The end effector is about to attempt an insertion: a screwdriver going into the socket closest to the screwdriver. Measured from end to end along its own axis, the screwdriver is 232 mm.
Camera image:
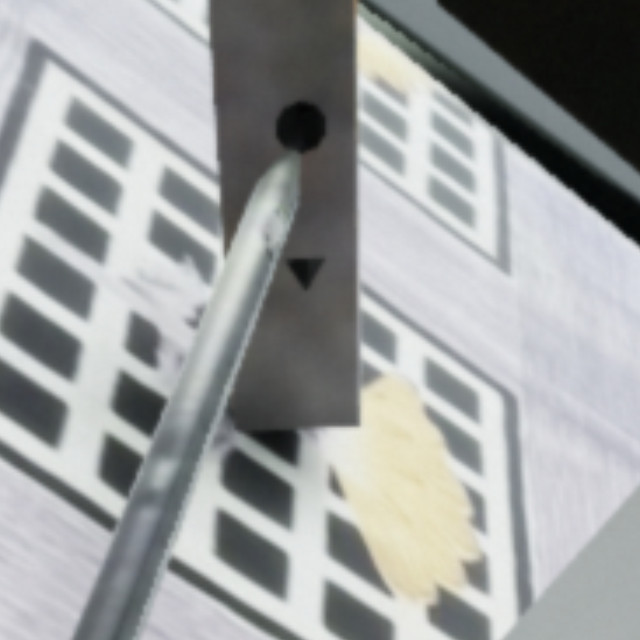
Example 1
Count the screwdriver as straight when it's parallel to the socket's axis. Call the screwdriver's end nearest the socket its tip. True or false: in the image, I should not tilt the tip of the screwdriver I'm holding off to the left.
False

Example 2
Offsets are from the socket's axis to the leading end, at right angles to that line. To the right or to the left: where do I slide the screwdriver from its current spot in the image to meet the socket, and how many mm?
To the right, 1.0 mm

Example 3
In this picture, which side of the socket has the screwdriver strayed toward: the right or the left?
It has strayed toward the left.

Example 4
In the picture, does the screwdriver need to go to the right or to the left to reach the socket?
It needs to go to the right.

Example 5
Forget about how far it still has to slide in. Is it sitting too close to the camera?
No

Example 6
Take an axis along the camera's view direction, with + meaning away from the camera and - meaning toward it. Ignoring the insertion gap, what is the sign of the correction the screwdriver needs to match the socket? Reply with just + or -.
-

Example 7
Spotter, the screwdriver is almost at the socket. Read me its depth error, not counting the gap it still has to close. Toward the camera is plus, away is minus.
-2.7 mm

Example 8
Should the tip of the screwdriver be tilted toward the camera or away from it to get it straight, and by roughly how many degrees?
Toward the camera, 2°

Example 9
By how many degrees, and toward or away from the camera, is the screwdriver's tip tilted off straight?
2 degrees, away from the camera.
